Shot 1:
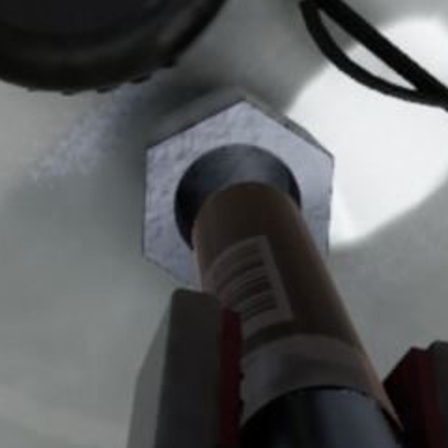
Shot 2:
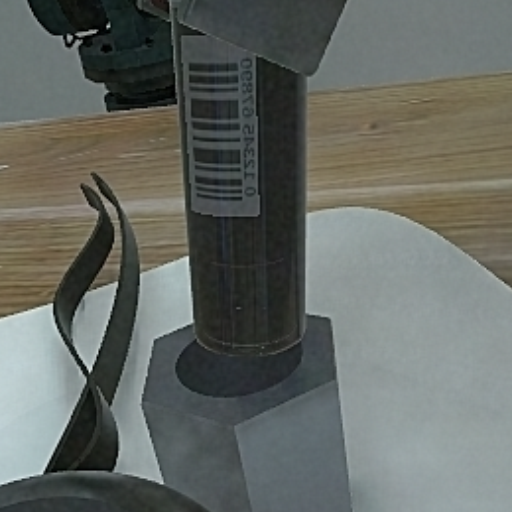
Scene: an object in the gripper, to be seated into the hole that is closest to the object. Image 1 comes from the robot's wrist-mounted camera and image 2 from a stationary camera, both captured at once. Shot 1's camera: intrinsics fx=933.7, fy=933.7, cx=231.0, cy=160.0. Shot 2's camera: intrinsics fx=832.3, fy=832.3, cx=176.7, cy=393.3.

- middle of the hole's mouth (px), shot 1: (238, 206)
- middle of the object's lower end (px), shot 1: (247, 230)
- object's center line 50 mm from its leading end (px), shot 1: (300, 408)
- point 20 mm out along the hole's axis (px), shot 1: (246, 236)
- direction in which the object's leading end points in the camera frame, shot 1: [-0.10, -0.33, 0.94]
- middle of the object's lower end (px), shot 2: (249, 335)
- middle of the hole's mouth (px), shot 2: (238, 357)
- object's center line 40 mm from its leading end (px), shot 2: (241, 77)
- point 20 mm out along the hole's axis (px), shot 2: (216, 248)
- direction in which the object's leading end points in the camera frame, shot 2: [0.07, 0.87, 0.48]
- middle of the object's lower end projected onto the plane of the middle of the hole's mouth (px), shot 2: (251, 345)
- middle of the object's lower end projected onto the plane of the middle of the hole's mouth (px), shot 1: (247, 227)
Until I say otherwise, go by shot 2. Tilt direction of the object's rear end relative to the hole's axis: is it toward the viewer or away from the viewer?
away
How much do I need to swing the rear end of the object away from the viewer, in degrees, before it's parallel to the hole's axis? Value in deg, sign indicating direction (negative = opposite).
-7
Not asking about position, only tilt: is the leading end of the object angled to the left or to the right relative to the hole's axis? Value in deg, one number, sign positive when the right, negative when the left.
-8
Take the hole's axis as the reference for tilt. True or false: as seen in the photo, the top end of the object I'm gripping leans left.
False
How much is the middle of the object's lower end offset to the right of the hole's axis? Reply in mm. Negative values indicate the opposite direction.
2.5
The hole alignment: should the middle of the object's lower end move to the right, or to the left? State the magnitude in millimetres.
left, 2.5 mm
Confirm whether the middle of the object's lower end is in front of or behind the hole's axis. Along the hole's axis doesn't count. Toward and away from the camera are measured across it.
behind
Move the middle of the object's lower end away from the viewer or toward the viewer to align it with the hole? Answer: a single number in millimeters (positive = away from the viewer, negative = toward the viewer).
-2.9
